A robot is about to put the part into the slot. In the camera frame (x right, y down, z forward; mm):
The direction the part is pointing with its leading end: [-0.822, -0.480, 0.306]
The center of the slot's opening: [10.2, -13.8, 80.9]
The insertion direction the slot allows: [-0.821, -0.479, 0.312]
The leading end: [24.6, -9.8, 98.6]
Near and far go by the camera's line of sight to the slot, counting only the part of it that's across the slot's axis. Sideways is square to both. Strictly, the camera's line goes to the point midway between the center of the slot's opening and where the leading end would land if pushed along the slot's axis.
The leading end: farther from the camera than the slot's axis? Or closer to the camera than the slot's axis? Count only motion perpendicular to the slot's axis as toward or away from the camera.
farther
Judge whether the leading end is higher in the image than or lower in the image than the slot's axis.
lower
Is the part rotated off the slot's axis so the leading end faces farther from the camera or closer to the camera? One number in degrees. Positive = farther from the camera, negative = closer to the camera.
-0.3
